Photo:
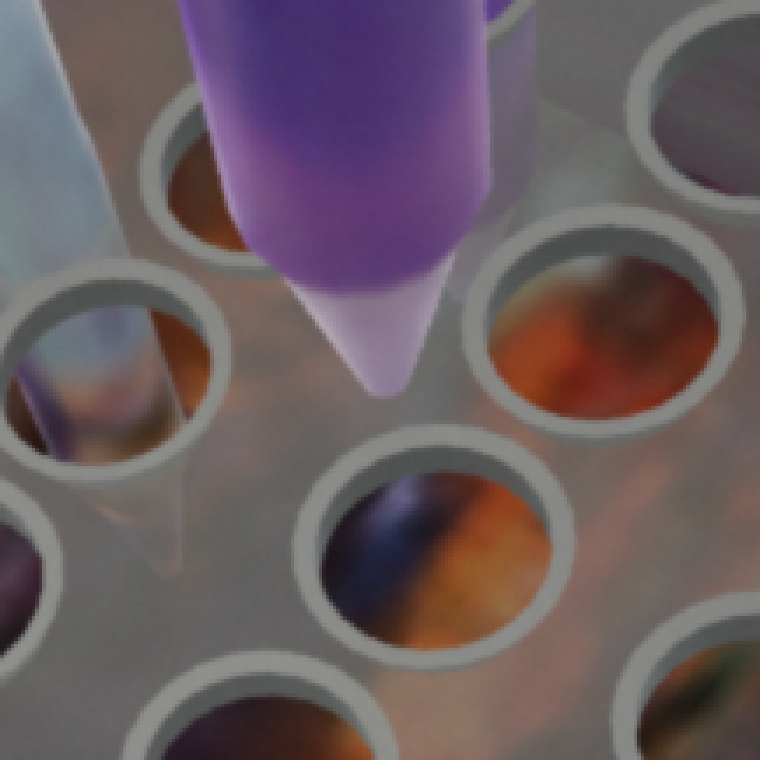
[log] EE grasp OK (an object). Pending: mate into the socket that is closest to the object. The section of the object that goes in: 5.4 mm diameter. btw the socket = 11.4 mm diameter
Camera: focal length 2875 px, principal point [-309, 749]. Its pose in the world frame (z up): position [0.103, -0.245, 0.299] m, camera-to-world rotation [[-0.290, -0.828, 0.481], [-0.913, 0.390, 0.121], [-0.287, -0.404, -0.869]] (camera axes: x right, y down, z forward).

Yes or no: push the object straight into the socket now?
Yes. It's lined up and straight, so guide it straight in.
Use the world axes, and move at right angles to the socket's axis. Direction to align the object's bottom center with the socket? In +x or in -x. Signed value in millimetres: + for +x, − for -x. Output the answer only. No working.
1
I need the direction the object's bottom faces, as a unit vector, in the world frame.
[-0.02, 0.01, -1.00]
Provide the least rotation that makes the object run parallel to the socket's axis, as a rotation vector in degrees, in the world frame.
[-1, -1, 0]
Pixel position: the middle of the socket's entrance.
[432, 543]
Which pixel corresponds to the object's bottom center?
[388, 390]
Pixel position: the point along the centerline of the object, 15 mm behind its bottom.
[360, 192]
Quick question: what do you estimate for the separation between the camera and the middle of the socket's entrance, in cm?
14.9 cm
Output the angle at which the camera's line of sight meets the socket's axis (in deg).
28
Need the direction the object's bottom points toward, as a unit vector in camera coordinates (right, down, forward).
[0.28, 0.42, 0.86]
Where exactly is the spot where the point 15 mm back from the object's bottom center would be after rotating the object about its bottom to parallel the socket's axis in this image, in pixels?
[359, 199]
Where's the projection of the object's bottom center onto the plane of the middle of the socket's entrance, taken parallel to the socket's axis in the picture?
[414, 567]
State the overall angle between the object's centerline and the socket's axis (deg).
1
